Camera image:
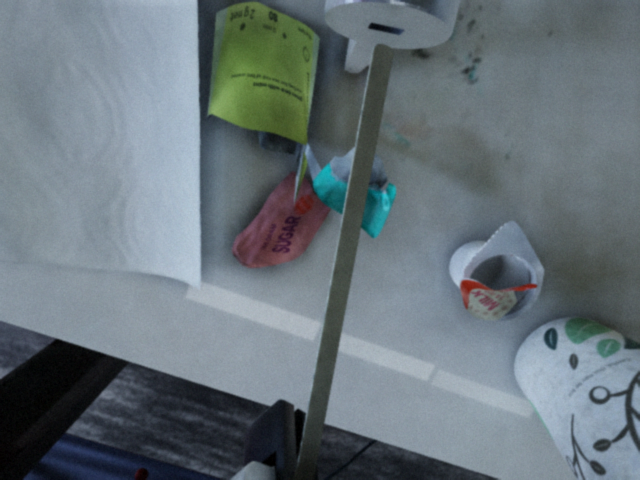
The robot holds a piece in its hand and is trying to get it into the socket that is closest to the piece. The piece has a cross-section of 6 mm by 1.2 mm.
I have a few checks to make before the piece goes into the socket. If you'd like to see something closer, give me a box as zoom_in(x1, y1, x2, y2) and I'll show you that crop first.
zoom_in(330, 0, 500, 170)
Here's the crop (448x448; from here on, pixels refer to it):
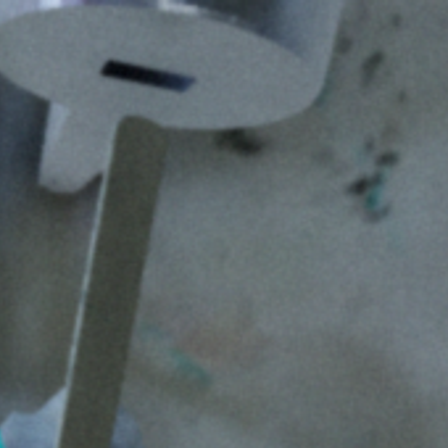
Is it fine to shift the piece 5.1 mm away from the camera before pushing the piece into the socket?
No. Tilt the piece's back end 10° away from the camera, pivoting on its leading end. Roll it 8° counterclockwise, as seen from its back end. Then make that move, and slide it straight in.
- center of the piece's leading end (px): (142, 119)
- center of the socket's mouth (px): (147, 76)
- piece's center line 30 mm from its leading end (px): (90, 406)
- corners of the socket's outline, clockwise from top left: (108, 59), (198, 78), (185, 92), (98, 74)
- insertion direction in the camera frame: [0.16, -0.95, -0.27]
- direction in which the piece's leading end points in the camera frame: [0.17, -0.98, -0.09]
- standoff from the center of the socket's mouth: 5.6 mm
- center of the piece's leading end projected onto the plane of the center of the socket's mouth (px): (154, 60)
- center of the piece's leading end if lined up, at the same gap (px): (137, 132)
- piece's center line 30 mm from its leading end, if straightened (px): (86, 409)
